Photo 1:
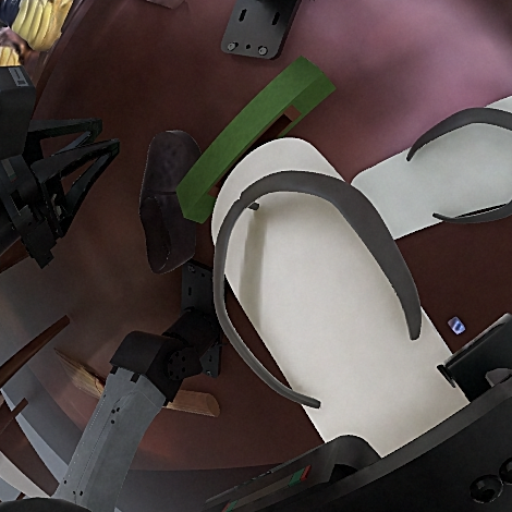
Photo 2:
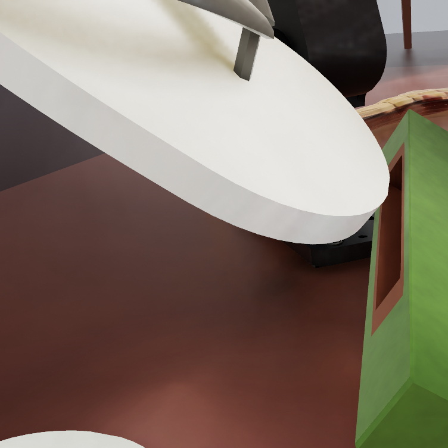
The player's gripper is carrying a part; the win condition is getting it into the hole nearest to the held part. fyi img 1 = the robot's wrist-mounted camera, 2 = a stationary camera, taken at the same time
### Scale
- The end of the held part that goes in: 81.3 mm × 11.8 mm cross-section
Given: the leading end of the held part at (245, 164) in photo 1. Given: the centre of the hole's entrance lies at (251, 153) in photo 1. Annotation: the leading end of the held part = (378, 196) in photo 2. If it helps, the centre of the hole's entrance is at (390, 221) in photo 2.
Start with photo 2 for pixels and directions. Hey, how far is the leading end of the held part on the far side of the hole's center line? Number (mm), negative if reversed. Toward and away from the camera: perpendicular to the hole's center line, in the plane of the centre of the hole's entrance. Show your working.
Photo 2: leading end at (378, 196), hole at (390, 221)
Photo 1: leading end at (245, 164), hole at (251, 153)
Let g be the gap along the axis, d the offset away from photo 2's camera, and s the offset downward in photo 2
s ≈ -4.8 mm
In photo 2 it looks 6.9 mm out along the axis: 0.97 g + 0.23 d = 6.9
In photo 1 it looks -9.4 mm across the axis (right is positive): -0.74 d + 0.68 s = -9.4
Solving: g = 5.1 mm, d = 8.3 mm
=> 8.3
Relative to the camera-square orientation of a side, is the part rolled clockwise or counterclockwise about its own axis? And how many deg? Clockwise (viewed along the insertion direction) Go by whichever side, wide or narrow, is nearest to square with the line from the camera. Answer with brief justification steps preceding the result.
Across its leading end, its midline runs from (368, 209) to (389, 183)
Square to the camera, that would run from (369, 211) to (388, 181)
So it's rolled about 26° clockwise
=> 26° clockwise
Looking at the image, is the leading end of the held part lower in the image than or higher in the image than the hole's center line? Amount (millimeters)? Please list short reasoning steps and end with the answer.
Leading end at (378, 196), hole at (390, 221)
Gap along the axis ≈ 5.2 mm
Pushed straight in, it lands at (392, 204)
Its miss has a component of 15.5 px up in the image
Scale that way ≈ 3.23 px/mm
Offset = 15.5 / 3.23 = 4.8 mm
=> 4.8 mm higher
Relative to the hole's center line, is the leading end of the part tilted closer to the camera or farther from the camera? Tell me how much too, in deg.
3° farther
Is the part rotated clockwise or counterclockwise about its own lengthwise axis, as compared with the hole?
Clockwise
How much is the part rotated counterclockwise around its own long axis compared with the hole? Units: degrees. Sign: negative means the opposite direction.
-4
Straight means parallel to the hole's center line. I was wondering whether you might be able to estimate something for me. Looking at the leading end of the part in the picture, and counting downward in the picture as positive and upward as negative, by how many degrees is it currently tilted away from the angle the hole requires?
+3°
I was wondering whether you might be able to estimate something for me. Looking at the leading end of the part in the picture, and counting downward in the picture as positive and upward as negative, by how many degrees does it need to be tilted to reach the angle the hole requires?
-3°
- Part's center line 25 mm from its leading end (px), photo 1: (254, 181)
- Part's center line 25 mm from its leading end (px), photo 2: (312, 153)
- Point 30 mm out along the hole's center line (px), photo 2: (304, 173)
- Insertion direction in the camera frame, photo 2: [0.86, 0.47, 0.19]
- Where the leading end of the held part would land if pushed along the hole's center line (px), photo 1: (243, 161)
